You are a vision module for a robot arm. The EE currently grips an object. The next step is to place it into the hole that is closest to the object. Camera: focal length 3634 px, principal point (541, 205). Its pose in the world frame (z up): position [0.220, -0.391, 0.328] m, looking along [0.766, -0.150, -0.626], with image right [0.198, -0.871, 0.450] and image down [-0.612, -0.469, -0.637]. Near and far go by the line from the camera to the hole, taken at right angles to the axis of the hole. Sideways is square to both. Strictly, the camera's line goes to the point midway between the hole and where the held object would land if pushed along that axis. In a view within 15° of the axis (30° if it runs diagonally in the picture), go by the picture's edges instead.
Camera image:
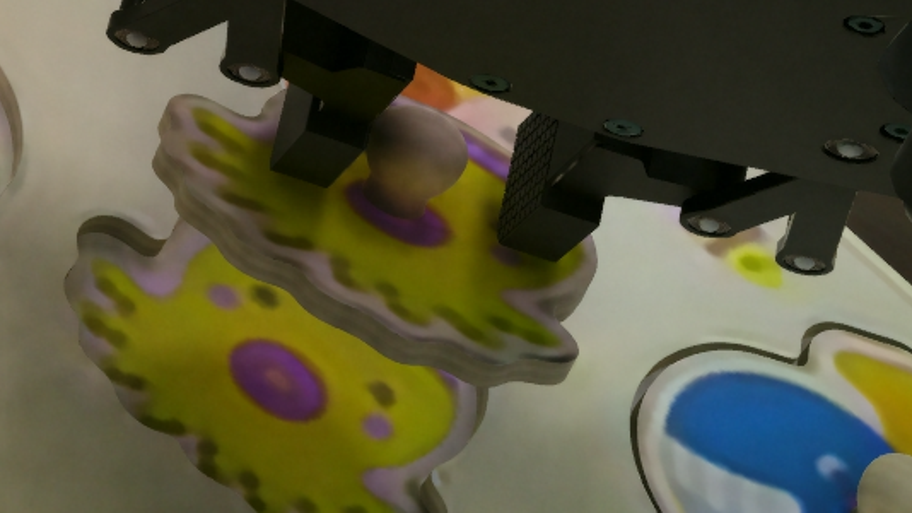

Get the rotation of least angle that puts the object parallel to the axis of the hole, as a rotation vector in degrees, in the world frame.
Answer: [6, -12, 0]

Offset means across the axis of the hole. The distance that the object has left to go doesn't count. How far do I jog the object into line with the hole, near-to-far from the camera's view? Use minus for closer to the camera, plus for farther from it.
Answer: +3.3 mm

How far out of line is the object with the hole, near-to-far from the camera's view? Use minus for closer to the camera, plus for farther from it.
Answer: -3.3 mm

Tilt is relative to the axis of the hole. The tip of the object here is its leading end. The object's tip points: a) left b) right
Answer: b

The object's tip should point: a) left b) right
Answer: a

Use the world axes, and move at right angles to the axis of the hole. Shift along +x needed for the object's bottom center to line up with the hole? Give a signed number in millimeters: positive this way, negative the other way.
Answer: 3.5

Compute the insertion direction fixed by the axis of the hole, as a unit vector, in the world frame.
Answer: [0.00, 0.00, -1.00]

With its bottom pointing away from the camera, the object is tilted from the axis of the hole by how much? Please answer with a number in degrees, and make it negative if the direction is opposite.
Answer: -11.4

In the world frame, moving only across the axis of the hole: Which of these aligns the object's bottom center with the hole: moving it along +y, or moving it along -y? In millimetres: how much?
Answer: 0.7 mm +y

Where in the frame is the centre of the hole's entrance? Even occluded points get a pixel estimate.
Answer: (288, 356)

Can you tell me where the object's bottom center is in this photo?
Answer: (381, 233)

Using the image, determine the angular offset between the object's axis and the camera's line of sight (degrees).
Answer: 61.2

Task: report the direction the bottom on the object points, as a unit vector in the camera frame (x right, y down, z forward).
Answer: [-0.40, 0.79, 0.46]

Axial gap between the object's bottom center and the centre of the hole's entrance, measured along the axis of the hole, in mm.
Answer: 29.1 mm

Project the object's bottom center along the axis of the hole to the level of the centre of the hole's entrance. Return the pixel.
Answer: (286, 376)

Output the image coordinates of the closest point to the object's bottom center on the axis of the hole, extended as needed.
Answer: (383, 213)
